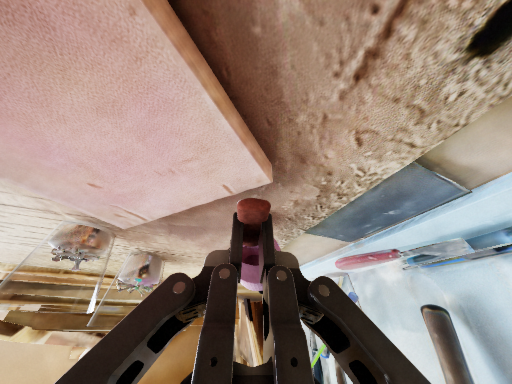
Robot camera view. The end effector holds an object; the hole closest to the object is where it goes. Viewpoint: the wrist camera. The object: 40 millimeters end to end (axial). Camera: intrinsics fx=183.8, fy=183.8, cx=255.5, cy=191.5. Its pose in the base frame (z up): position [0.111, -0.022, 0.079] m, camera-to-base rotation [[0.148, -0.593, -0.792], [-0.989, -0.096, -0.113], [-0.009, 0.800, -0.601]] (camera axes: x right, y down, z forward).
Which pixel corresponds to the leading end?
(250, 239)
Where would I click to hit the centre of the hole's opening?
(255, 254)
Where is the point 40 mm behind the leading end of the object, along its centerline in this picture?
(254, 204)
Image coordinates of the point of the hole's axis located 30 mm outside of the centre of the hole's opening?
(251, 238)
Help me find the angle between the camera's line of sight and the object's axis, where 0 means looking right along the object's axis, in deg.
30°
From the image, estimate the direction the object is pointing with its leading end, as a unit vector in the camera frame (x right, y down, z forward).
[-0.08, 0.70, 0.71]
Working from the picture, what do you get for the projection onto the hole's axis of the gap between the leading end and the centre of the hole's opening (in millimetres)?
7 mm
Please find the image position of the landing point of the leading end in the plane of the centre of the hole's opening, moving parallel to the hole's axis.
(251, 243)
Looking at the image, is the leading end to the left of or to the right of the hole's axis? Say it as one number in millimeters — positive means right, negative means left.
-1
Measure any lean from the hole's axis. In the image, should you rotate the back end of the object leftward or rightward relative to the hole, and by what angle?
Leftward, 10°
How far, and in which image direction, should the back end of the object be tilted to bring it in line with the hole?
10° to the left
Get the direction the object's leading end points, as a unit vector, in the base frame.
[-0.99, -0.07, 0.14]
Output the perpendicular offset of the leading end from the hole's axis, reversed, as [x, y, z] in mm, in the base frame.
[0.7, -3.2, 8.5]
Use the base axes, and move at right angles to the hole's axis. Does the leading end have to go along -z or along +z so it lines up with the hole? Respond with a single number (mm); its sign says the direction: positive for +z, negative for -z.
8
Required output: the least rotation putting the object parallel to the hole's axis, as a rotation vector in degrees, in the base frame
[2, -8, 8]
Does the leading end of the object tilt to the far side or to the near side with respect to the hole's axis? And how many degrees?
near side, 6°
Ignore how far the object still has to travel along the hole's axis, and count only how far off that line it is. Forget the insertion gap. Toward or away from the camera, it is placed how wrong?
Too far away from the camera
